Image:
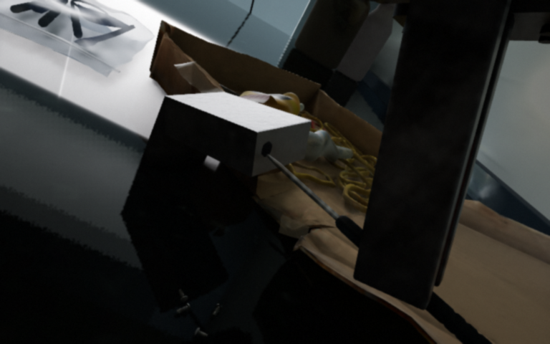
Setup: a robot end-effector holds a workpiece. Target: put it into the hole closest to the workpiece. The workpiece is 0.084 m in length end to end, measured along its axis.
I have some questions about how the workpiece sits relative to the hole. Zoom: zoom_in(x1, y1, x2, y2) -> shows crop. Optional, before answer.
zoom_in(230, 110, 360, 240)
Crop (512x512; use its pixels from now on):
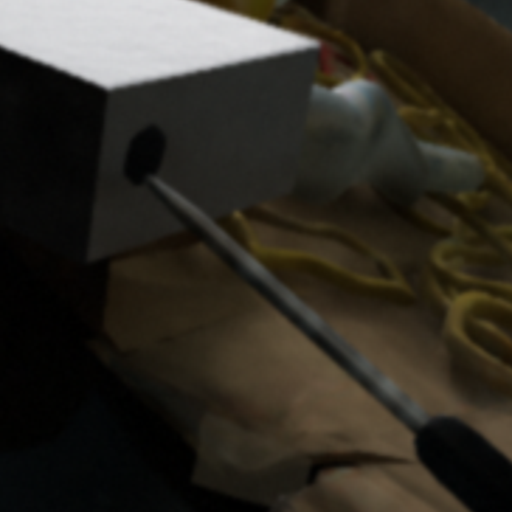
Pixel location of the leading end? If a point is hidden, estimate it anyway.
[147, 178]
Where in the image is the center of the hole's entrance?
[145, 155]
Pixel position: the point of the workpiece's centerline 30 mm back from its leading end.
[408, 412]
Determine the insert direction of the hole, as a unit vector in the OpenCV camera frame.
[-0.76, -0.35, 0.54]
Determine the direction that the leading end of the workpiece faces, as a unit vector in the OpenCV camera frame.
[-0.66, -0.61, 0.43]
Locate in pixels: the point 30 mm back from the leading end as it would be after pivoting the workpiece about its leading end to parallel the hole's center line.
[457, 312]
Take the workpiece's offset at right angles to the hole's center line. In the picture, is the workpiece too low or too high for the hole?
It's too low in the picture.
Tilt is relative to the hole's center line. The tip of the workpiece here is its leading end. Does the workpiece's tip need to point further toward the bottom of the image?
Yes
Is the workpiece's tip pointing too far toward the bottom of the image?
No
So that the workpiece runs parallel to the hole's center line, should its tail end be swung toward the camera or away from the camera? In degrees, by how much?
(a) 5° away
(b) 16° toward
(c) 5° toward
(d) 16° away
c
